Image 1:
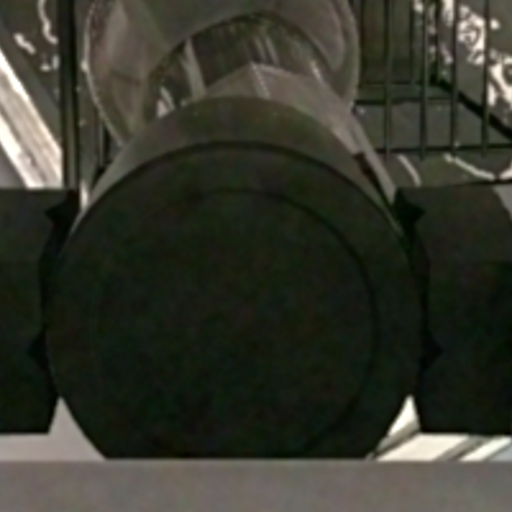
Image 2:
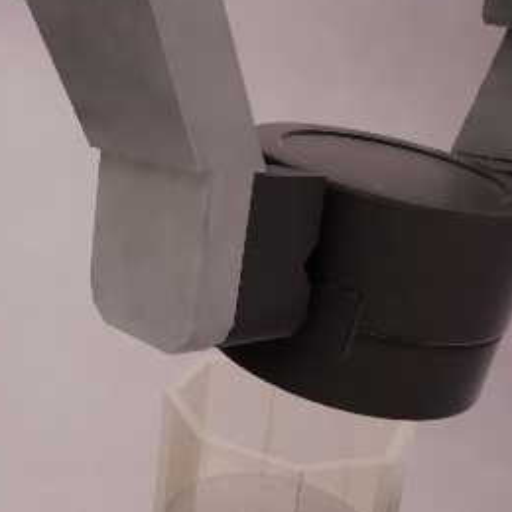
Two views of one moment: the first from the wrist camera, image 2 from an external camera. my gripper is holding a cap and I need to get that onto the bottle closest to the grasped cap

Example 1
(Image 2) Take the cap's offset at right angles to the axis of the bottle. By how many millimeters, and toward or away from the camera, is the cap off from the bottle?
4.6 mm away from the camera.
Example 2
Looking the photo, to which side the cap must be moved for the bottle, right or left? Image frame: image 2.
Left
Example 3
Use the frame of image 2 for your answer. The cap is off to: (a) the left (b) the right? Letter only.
b
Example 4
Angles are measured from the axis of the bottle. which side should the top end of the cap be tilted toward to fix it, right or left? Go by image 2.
left
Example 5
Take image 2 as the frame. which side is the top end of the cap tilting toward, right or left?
right
